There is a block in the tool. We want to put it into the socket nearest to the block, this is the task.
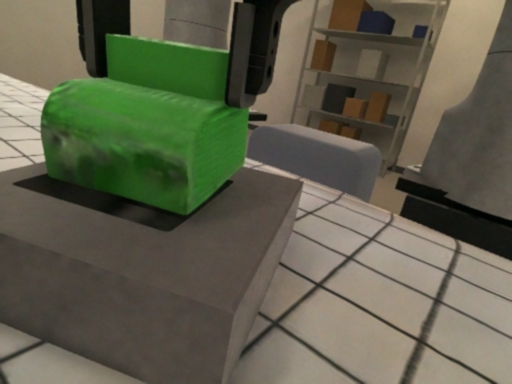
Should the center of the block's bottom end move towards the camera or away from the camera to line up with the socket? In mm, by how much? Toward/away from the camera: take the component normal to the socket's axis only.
4.7 mm towards
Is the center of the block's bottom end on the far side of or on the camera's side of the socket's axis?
far side
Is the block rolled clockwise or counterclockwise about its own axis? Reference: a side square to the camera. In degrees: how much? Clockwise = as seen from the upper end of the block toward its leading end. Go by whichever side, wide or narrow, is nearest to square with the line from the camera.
32° clockwise
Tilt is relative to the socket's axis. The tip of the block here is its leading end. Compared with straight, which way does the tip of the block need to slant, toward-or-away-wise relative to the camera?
Toward the camera
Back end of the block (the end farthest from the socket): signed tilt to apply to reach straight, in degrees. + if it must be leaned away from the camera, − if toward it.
4°
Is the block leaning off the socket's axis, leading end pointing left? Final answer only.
no
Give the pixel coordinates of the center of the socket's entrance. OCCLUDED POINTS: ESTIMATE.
(140, 182)
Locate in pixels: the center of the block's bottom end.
(159, 170)
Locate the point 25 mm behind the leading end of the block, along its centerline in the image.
(159, 118)
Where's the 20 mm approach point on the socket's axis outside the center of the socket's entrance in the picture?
(143, 139)
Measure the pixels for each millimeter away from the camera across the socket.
0.8
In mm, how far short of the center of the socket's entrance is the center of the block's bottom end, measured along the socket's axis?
4.6 mm
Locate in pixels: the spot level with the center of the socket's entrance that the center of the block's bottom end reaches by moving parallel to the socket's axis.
(158, 180)
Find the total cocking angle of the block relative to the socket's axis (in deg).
5
